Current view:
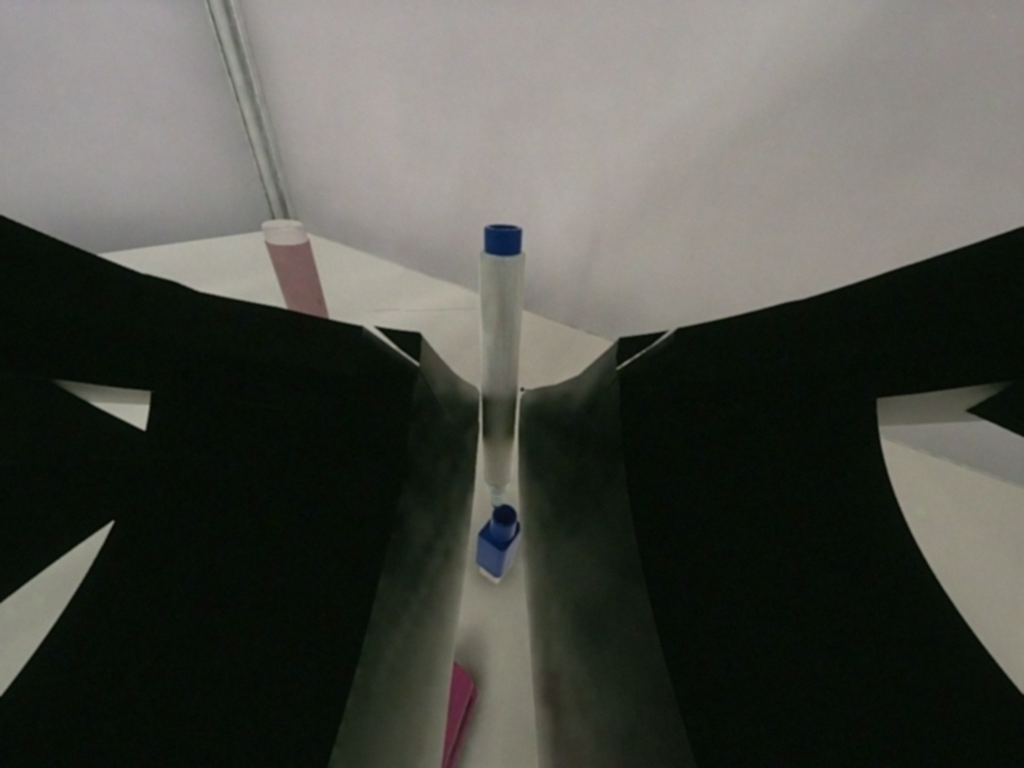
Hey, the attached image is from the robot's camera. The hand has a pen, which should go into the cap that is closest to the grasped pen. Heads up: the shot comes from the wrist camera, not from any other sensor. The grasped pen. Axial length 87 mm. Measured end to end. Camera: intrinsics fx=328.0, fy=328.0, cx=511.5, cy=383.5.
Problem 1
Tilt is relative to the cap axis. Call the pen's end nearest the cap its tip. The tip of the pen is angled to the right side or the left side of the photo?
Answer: It is angled to the right side.

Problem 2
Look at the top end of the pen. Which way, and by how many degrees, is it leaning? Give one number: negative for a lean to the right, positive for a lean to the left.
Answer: +4°

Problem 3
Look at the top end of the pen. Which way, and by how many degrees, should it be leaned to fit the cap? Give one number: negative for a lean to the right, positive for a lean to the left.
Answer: -4°

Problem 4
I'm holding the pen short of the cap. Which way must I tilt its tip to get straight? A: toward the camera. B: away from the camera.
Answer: B

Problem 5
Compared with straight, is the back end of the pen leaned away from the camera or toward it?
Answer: Away from the camera

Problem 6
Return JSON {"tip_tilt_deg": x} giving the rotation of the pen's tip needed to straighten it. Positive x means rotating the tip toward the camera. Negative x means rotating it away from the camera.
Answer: {"tip_tilt_deg": -3}

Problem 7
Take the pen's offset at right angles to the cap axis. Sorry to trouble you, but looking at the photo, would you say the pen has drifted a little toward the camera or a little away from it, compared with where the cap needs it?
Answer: toward

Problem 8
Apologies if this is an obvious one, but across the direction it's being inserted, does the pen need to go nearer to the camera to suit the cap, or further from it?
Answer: further

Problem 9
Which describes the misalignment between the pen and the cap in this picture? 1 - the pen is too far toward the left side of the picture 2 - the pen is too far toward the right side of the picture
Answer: 1
